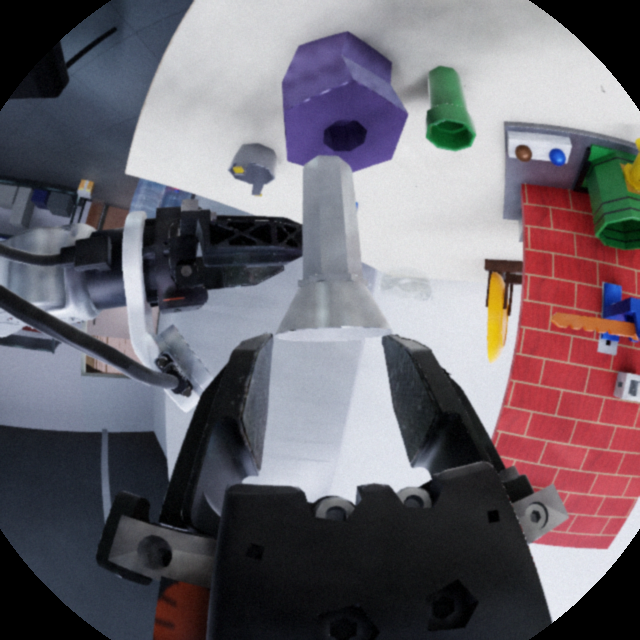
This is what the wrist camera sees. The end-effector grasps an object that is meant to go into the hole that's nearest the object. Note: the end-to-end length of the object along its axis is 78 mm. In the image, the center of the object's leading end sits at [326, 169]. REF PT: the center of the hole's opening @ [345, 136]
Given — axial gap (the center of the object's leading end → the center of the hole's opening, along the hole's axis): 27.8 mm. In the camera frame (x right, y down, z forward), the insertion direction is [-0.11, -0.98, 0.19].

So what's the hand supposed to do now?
Swing the object's back end 5° to the right, pivoting on its leading end. Move the object 13.0 mm to the right and 4.6 mm further from the camera. Then slide it straight in.
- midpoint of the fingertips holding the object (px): [332, 329]
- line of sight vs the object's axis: 48°
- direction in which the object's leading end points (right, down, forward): [-0.03, -0.99, 0.17]
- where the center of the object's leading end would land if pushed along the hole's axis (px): [319, 135]
